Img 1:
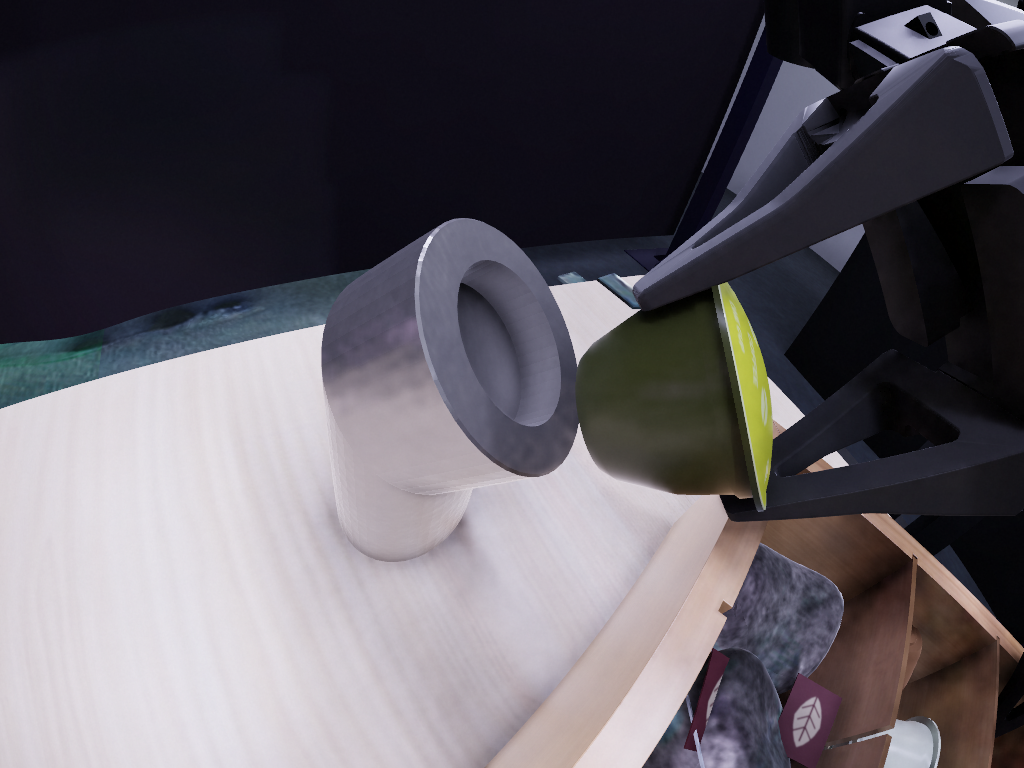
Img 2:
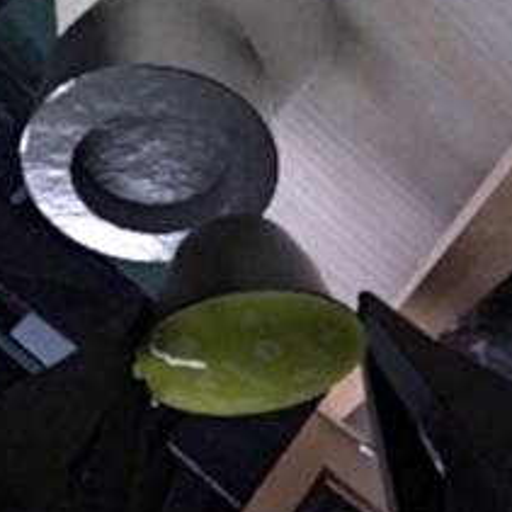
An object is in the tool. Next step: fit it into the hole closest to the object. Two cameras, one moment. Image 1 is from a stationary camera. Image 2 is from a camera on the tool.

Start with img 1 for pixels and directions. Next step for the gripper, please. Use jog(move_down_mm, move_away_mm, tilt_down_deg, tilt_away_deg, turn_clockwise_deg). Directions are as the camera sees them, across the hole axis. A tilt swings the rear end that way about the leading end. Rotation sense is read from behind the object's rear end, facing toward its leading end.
jog(-23.3, 4.2, -4, -1, 0)
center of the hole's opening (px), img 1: (515, 340)
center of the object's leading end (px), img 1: (598, 413)
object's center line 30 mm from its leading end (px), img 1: (725, 388)
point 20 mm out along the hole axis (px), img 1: (583, 315)
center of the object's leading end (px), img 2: (233, 248)
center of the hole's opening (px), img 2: (152, 180)
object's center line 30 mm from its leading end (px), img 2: (247, 343)
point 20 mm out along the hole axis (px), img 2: (148, 233)
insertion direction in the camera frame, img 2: [-0.01, -0.76, 0.65]
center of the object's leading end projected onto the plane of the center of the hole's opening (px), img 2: (230, 201)
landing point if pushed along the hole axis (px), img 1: (535, 429)
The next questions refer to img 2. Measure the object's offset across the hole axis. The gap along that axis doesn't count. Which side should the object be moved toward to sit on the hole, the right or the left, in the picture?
left
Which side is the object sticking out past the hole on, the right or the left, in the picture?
right
